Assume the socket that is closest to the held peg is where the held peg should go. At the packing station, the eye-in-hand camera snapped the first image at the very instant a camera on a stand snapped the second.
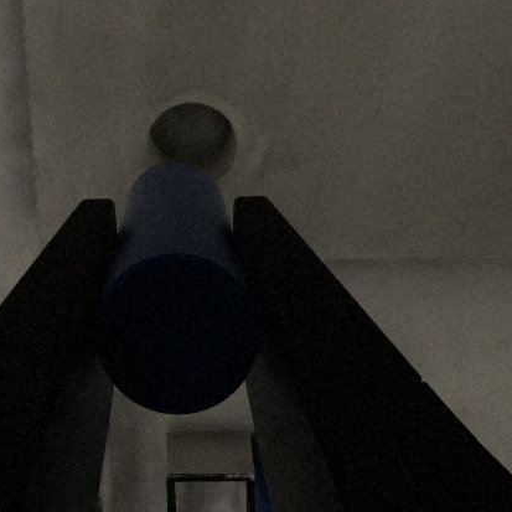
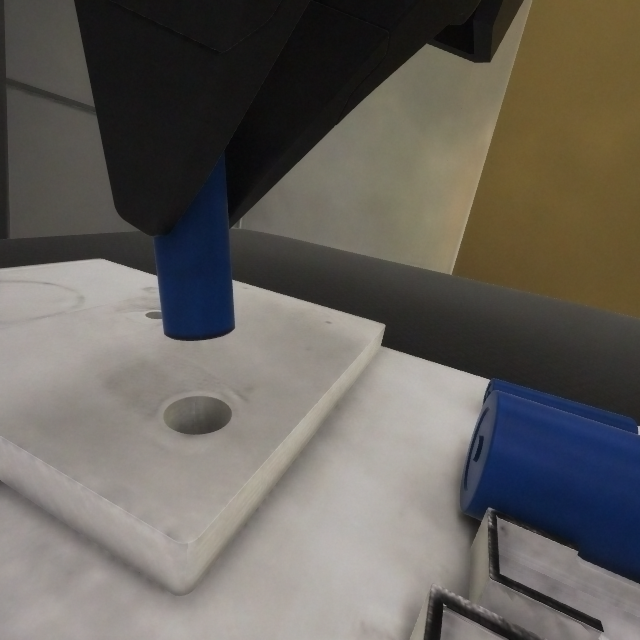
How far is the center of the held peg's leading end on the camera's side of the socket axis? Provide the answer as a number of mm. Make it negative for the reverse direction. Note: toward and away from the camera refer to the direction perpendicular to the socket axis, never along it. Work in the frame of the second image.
3.5
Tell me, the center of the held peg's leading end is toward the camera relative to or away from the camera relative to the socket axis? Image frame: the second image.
toward
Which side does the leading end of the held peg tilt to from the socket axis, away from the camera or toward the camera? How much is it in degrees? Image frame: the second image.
toward, 7°
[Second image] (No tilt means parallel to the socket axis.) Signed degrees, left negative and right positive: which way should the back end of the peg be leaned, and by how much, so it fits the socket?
+8°
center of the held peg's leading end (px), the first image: (175, 210)
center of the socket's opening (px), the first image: (191, 146)
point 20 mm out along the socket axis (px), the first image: (194, 187)
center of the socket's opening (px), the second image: (198, 413)
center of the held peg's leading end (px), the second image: (200, 330)
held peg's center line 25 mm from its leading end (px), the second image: (190, 220)
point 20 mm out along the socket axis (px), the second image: (203, 345)
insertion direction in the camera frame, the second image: [-0.17, 0.93, 0.33]
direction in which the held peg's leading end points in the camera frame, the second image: [0.00, 0.97, 0.26]
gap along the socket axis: 25.3 mm
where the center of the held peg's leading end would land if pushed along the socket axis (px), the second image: (194, 421)
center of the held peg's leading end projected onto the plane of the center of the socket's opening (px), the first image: (174, 154)
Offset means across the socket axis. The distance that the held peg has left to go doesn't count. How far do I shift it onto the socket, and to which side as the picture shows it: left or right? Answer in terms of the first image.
3.3 mm to the right
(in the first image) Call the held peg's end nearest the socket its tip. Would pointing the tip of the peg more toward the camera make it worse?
No
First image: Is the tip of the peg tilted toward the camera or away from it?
away
